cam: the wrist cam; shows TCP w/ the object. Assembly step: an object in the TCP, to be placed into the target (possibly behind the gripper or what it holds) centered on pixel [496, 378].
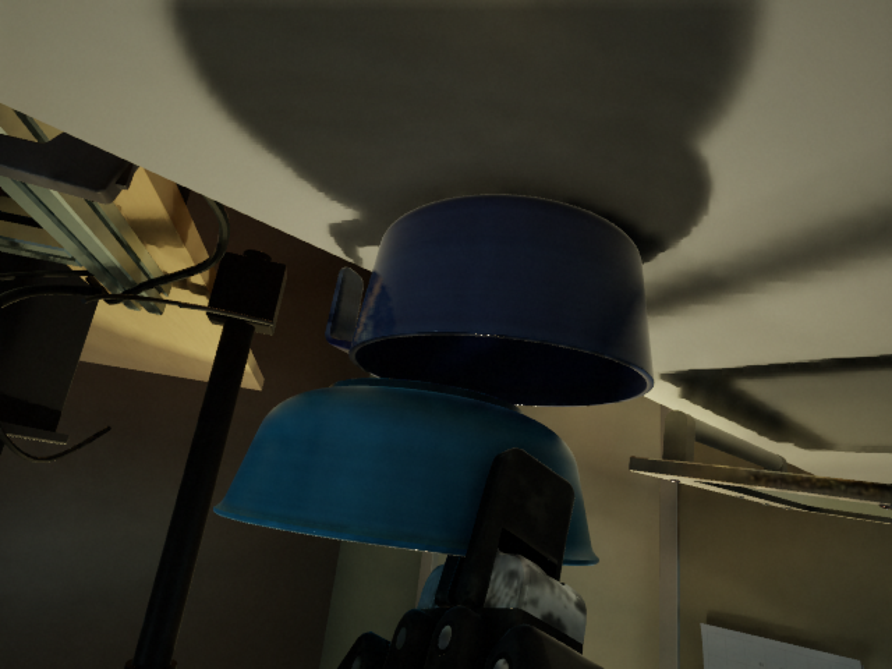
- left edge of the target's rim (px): [356, 362]
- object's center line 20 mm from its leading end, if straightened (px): [418, 462]

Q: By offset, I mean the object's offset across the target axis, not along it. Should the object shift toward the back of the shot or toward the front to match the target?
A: Toward the back

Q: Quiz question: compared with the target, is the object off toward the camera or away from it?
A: Toward it
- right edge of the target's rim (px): [638, 395]

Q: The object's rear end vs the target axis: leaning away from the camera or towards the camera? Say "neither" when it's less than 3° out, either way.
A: neither

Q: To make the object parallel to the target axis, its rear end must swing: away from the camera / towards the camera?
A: away
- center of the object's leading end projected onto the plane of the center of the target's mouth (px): [431, 365]
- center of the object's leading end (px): [426, 403]
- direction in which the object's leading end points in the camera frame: [0.13, -0.94, 0.32]
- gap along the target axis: 13.5 mm
